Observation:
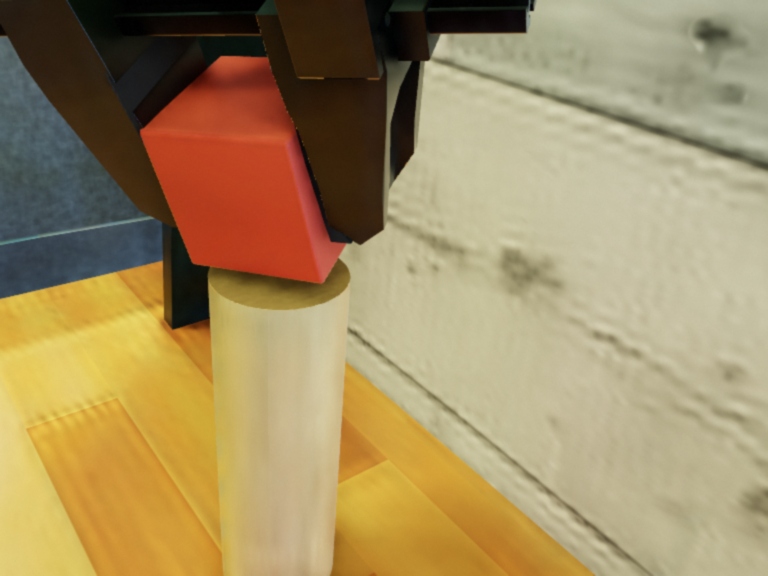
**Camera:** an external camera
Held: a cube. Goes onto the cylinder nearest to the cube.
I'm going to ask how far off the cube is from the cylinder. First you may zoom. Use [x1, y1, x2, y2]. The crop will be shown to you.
[120, 60, 510, 450]
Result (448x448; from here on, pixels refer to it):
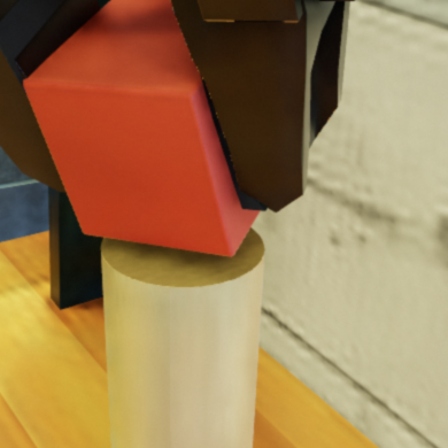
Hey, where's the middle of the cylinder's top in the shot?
x=184, y=245
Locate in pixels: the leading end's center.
x=193, y=193
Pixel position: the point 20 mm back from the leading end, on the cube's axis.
x=165, y=97
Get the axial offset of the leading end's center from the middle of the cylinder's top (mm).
8
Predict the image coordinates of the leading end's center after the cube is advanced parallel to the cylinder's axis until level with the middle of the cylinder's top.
x=192, y=232
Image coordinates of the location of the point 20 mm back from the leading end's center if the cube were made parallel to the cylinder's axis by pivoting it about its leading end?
x=194, y=85
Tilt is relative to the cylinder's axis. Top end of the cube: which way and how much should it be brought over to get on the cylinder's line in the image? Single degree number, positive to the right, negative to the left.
14°
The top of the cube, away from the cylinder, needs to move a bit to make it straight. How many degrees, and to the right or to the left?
14° to the right
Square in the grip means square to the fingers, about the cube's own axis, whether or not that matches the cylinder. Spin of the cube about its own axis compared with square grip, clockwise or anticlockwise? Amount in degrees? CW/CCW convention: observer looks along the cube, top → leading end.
3° clockwise
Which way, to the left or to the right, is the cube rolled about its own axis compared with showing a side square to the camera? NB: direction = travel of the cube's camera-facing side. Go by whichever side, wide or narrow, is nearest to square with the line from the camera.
Left
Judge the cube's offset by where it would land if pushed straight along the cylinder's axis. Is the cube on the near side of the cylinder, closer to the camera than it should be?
No
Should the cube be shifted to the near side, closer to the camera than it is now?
Yes
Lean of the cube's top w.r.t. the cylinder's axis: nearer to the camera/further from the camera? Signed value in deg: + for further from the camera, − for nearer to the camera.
-12
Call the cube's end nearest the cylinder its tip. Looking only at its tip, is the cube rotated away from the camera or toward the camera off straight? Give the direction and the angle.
Away from the camera, 12°
